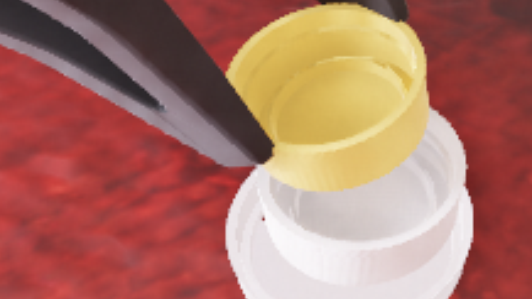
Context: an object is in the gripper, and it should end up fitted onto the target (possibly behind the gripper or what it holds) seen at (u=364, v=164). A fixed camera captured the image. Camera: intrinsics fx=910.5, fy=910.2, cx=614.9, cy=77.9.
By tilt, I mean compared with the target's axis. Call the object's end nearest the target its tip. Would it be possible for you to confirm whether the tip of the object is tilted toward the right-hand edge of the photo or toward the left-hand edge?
It is tilted toward the right-hand edge.
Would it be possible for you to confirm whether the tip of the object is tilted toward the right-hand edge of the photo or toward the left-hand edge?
It is tilted toward the right-hand edge.
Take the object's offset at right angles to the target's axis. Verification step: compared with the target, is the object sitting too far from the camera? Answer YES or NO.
YES
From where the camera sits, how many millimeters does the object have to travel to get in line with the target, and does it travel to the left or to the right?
3 mm, to the right
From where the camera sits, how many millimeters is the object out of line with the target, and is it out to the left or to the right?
3 mm, to the left
